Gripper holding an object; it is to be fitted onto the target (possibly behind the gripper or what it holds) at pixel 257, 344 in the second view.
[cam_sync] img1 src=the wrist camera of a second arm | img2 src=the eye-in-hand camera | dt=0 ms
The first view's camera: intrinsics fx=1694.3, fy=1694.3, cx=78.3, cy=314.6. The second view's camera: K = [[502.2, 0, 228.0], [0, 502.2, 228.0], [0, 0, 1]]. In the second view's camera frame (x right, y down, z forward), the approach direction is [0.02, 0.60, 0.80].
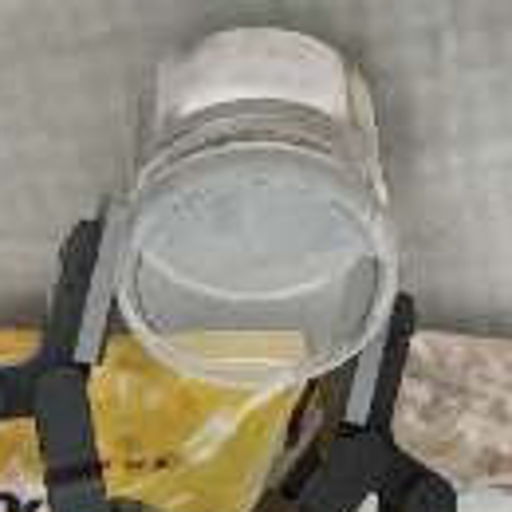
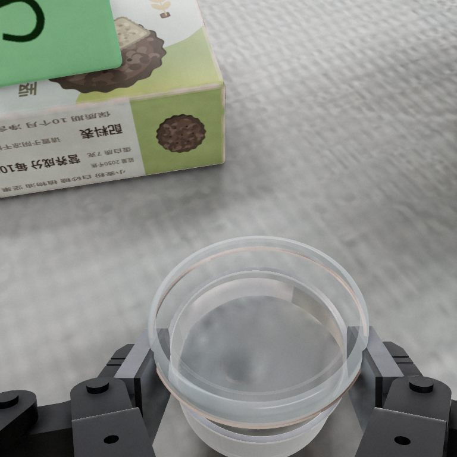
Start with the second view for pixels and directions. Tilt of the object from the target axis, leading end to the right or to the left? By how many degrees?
4° right

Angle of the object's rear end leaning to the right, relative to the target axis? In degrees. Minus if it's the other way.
-4

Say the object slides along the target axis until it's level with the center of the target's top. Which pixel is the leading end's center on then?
(255, 345)

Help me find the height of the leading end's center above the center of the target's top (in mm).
14.4

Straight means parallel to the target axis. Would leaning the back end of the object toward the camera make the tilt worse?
No

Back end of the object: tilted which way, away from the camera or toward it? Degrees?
Away from the camera, 10°

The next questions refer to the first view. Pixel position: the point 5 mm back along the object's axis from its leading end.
(255, 275)

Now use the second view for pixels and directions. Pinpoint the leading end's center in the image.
(257, 325)

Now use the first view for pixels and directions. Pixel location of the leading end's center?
(254, 262)

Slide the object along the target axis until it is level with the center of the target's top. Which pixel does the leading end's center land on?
(252, 216)

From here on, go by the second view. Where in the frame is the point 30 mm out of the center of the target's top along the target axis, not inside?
(261, 298)

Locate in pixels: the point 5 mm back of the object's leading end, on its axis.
(256, 314)

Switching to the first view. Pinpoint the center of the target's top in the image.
(255, 215)

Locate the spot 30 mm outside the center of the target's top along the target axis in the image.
(259, 314)

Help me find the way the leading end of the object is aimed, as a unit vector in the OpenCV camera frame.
[0.05, -0.61, 0.79]

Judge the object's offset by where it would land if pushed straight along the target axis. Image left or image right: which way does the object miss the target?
Image left

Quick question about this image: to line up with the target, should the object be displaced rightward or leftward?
It should be displaced rightward.

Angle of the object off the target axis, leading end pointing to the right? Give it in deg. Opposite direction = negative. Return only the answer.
-1

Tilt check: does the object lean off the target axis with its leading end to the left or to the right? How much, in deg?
1° left
